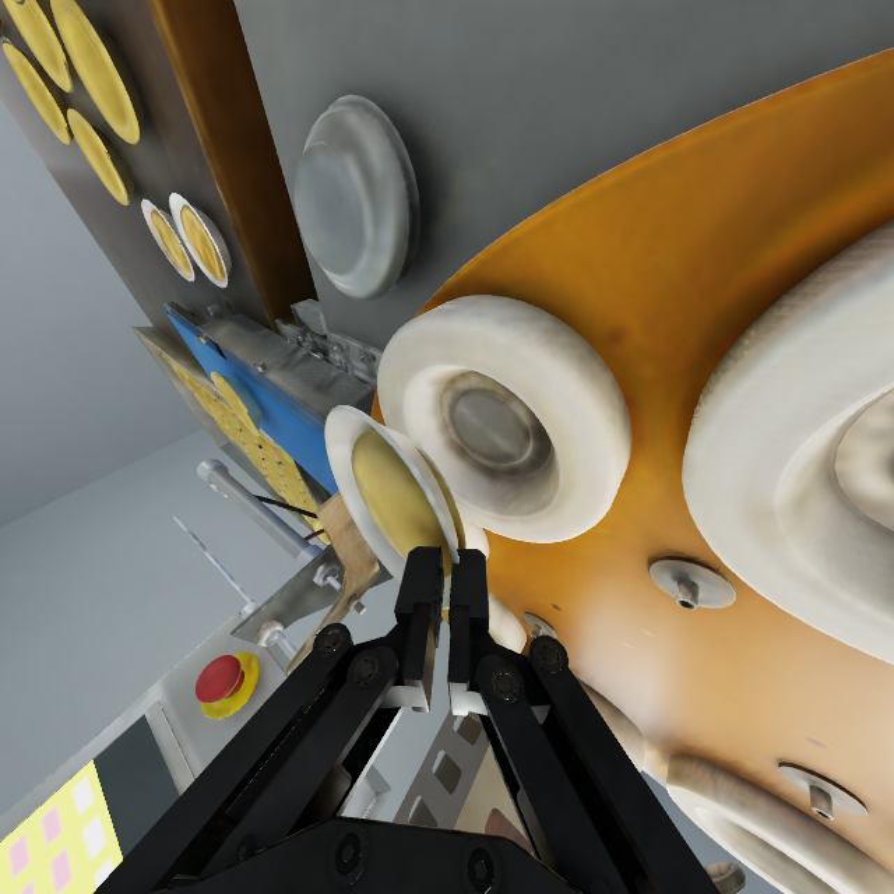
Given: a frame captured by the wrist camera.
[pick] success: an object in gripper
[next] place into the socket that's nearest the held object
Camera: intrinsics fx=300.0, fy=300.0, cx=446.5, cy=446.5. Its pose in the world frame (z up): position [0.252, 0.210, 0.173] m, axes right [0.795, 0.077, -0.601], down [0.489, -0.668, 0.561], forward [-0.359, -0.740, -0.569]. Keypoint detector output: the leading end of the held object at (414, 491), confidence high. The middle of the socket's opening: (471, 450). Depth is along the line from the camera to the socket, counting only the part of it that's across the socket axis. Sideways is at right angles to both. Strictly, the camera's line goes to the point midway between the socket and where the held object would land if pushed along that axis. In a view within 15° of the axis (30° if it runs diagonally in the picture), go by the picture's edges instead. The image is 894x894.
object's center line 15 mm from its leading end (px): (379, 512)
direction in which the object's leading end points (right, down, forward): [0.72, -0.40, 0.57]
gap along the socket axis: 0.0265 m
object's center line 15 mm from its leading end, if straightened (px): (385, 519)
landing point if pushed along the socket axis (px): (456, 450)

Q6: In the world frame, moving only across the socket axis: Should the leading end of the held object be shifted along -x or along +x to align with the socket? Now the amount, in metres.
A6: +x, 0.0069 m

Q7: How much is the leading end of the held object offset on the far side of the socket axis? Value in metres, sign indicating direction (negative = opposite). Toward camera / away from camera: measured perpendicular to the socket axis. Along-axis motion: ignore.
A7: 0.0073

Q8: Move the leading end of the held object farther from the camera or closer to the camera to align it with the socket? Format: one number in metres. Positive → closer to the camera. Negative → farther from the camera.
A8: 0.0073

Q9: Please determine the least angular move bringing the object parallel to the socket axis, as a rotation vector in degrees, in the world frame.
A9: [6, 10, 0]

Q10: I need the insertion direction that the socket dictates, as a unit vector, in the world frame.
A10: [0.00, 0.00, -1.00]

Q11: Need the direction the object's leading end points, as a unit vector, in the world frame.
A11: [0.17, -0.10, -0.98]

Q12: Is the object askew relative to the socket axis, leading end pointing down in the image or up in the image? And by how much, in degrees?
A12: down, 11.5°

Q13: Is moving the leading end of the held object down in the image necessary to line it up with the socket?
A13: yes

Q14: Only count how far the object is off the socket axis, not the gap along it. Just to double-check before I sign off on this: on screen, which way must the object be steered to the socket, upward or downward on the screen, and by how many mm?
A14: Downward, 4.4 mm
